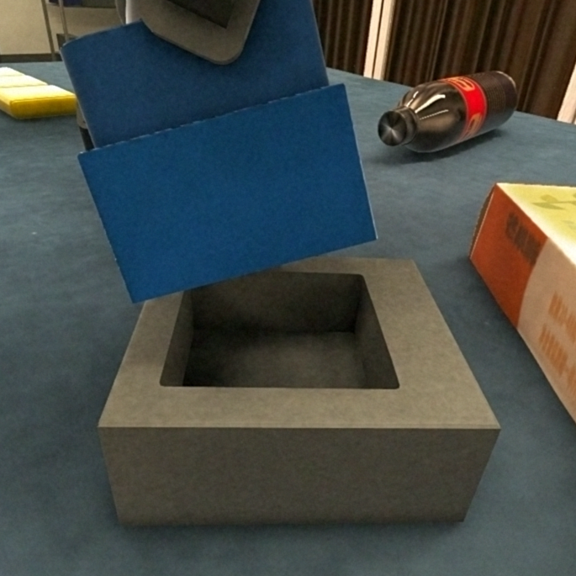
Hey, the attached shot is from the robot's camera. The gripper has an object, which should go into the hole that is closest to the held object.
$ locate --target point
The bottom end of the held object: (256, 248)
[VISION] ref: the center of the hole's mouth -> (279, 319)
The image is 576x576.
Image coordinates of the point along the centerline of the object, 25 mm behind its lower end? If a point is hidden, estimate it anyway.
(233, 167)
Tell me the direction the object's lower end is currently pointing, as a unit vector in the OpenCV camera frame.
[0.25, 0.91, 0.32]
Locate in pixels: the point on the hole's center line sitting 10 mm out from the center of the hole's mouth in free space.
(281, 293)
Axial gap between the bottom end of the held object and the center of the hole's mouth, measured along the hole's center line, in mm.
20.8 mm
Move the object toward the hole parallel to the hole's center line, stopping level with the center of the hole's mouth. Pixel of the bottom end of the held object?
(255, 305)
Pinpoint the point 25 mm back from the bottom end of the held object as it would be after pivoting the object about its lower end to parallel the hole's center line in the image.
(257, 168)
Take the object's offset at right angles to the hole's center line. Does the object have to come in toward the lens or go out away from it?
in
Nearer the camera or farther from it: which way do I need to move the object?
Nearer the camera.
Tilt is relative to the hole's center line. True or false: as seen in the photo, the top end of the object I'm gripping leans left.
True
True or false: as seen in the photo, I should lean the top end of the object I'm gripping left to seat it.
False
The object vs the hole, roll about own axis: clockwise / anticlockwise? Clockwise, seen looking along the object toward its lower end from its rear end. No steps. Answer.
Anticlockwise
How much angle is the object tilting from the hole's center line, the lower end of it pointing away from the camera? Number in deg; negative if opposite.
-15
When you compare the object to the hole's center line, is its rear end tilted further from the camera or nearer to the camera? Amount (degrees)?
15° further
